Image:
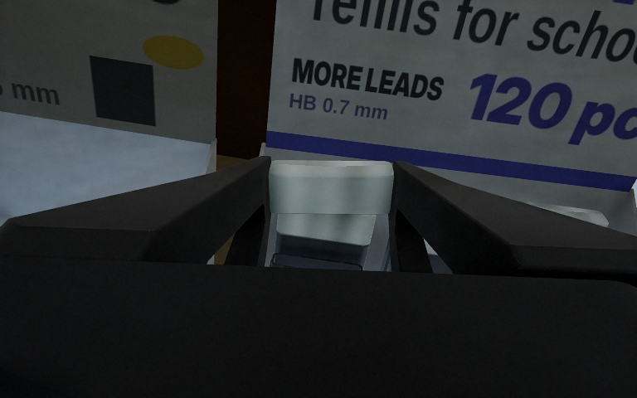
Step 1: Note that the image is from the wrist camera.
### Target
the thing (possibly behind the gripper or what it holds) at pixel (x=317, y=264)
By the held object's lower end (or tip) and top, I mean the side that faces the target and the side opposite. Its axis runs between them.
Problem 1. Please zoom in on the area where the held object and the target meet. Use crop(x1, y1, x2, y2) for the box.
crop(200, 80, 510, 390)
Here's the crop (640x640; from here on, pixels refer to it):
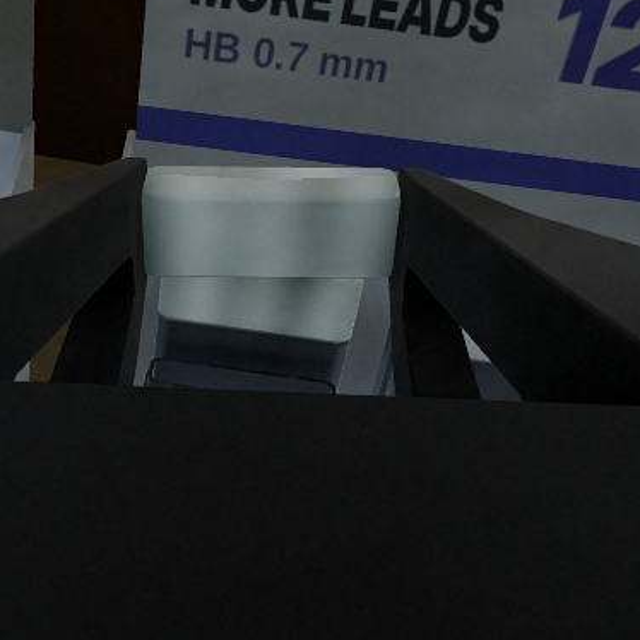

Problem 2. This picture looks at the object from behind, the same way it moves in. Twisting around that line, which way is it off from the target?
Counterclockwise.

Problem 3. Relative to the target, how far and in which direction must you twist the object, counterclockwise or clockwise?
Twist it 3.7° clockwise.

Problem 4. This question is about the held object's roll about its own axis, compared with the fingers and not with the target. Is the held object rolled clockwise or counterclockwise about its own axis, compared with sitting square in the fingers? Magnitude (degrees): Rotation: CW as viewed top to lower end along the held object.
2.2 deg counterclockwise

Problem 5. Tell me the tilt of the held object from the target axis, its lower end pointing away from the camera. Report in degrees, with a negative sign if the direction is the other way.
-0.3

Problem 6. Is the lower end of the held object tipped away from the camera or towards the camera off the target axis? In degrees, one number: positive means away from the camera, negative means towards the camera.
-0.3

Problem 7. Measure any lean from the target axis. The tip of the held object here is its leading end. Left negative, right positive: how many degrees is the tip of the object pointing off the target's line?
7.2°

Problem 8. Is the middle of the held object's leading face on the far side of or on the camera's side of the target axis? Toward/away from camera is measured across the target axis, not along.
Camera's side

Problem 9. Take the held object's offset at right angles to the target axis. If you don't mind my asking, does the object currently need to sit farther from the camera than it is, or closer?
farther
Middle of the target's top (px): [242, 381]
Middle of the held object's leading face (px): [268, 261]
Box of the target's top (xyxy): [147, 357, 335, 407]
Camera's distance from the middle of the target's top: 16.3 cm
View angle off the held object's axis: 56.5 deg
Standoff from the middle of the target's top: 34.4 mm
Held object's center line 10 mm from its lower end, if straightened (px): [280, 195]
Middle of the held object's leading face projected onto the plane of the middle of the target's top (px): [234, 450]
